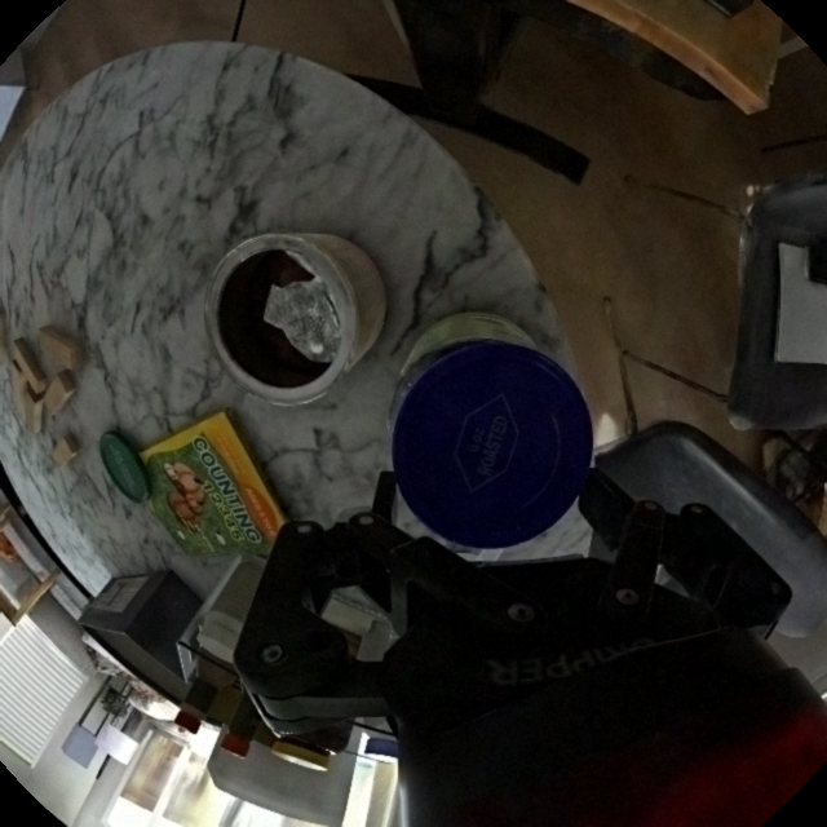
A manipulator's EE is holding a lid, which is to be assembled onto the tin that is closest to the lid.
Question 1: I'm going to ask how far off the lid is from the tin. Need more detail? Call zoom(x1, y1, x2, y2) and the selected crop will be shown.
zoom(320, 310, 670, 660)
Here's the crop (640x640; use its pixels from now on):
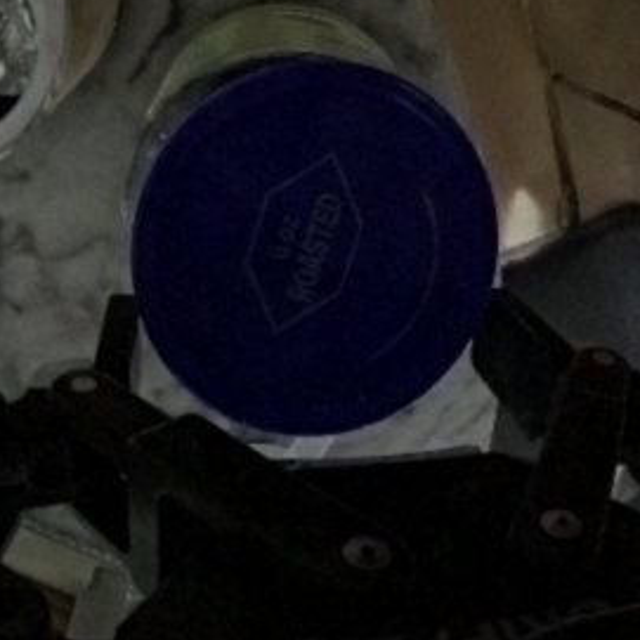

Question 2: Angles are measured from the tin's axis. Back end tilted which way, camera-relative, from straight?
Toward the camera.

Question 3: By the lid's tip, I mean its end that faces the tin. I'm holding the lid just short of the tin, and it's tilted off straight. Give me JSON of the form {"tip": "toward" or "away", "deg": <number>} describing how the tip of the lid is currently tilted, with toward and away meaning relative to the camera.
{"tip": "away", "deg": 20}

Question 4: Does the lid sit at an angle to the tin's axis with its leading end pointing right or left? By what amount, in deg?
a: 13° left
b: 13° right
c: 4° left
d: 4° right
a
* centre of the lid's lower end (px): x=320, y=252
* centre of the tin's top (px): x=285, y=215
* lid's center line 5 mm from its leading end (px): x=326, y=256
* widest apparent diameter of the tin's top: 331 px
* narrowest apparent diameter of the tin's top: 296 px
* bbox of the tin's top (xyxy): [120, 51, 450, 347]
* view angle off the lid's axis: 18°
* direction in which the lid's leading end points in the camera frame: [-0.04, -0.07, 1.00]
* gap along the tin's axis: 18.0 mm
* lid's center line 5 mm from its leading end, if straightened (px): x=321, y=263
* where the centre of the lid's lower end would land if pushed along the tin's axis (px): x=317, y=216
